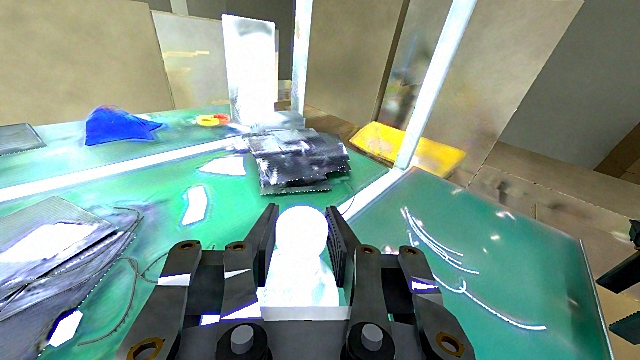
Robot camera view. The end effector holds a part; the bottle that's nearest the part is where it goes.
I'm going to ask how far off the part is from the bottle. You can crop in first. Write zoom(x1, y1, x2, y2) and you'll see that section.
zoom(260, 190, 370, 300)
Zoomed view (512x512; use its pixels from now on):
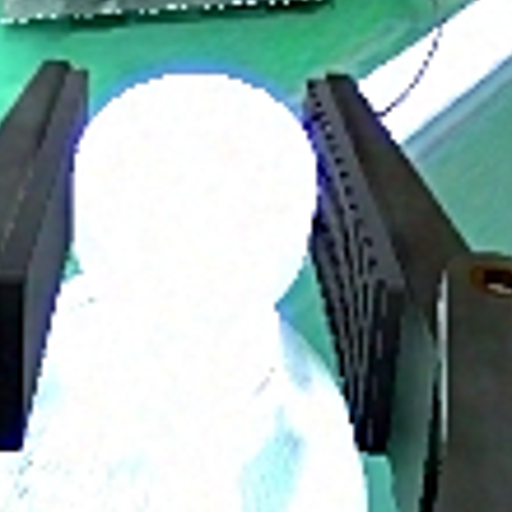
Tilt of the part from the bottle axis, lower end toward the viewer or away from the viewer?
Away
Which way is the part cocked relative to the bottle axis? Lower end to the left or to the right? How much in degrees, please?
1 degree right
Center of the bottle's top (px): [192, 328]
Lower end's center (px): [191, 225]
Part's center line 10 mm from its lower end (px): [195, 190]
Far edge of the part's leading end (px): [204, 129]
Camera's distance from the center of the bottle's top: 17.9 cm
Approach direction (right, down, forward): [-0.13, 0.82, 0.56]
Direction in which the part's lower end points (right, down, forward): [-0.11, 0.70, 0.70]
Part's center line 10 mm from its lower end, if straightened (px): [197, 180]
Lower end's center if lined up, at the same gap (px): [205, 227]
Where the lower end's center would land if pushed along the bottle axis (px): [179, 326]
